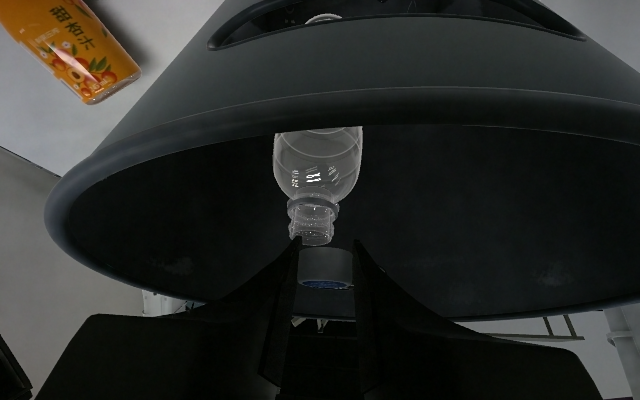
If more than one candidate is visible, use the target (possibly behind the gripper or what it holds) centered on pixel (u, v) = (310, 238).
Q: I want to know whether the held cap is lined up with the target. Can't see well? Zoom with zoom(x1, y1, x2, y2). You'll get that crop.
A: zoom(260, 180, 380, 300)
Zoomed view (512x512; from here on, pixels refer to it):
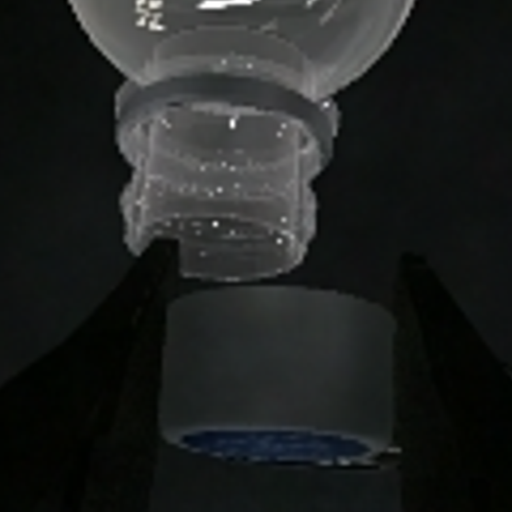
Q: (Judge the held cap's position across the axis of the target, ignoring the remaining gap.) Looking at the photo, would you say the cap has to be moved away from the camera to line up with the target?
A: No
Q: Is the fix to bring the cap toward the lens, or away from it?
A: Toward the lens, 2.7 mm.
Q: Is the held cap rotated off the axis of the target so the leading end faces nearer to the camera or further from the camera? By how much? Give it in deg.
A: Nearer, 4 degrees
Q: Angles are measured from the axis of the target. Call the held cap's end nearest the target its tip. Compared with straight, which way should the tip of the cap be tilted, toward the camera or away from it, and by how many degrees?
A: Away from the camera, 4°
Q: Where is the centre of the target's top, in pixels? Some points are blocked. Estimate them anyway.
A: [215, 249]
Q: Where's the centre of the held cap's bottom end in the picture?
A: [279, 318]
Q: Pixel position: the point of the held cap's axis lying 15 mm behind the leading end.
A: [275, 433]
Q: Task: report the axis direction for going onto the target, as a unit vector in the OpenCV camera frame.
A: [0.05, -0.85, 0.52]
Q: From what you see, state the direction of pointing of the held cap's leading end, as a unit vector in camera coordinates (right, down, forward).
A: [0.05, -0.89, 0.46]
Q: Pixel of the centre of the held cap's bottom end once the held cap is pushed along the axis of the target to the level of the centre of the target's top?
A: [282, 261]
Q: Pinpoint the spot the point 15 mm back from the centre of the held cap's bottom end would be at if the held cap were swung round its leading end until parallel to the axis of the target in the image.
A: [274, 432]
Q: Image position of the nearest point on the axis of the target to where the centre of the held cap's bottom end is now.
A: [210, 307]
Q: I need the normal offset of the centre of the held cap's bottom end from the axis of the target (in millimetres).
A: 9.7 mm
